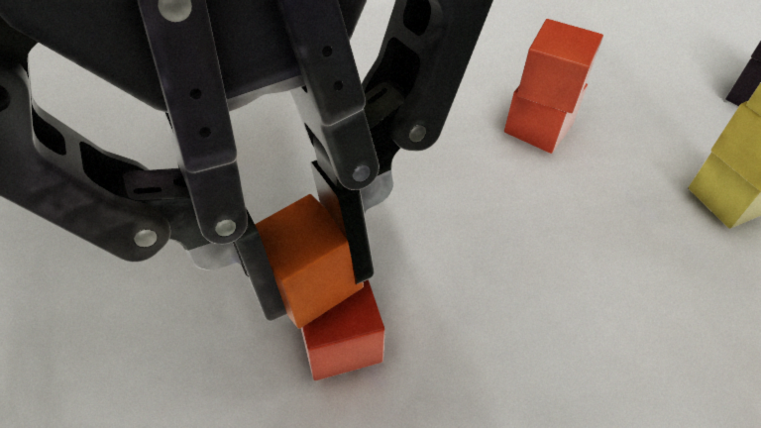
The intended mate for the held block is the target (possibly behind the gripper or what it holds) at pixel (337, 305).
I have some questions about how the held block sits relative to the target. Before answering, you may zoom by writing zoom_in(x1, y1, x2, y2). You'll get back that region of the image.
zoom_in(140, 158, 410, 428)
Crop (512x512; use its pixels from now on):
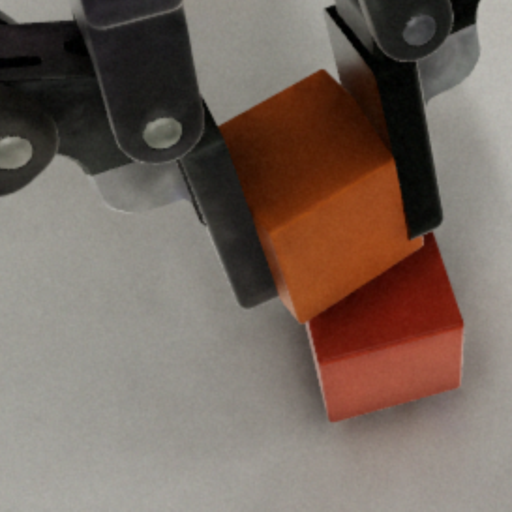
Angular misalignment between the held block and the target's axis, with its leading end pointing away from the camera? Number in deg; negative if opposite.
-6
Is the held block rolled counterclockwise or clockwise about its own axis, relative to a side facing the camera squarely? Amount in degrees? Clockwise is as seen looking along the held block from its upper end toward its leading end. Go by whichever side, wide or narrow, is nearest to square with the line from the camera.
counterclockwise, 21 degrees
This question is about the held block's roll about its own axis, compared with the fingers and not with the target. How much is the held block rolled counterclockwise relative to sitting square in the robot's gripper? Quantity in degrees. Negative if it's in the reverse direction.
11
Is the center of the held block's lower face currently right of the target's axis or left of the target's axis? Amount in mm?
left, 7.8 mm
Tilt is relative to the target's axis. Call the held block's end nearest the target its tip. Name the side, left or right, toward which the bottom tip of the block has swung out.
right
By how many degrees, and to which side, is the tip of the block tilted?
5° to the right
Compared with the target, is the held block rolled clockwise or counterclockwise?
counterclockwise
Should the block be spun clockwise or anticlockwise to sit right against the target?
clockwise
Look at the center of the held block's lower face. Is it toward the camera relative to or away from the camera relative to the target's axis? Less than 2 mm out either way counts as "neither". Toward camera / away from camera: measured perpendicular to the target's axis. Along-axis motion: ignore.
away
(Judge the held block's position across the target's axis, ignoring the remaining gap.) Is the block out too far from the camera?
Yes
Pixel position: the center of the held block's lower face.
(325, 240)
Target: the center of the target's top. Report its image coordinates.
(374, 280)
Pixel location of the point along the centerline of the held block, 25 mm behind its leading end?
(299, 145)
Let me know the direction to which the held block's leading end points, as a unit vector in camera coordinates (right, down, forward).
[0.08, 0.69, 0.72]
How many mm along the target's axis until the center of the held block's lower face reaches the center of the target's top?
3.2 mm
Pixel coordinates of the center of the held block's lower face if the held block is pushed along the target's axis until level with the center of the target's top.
(326, 249)
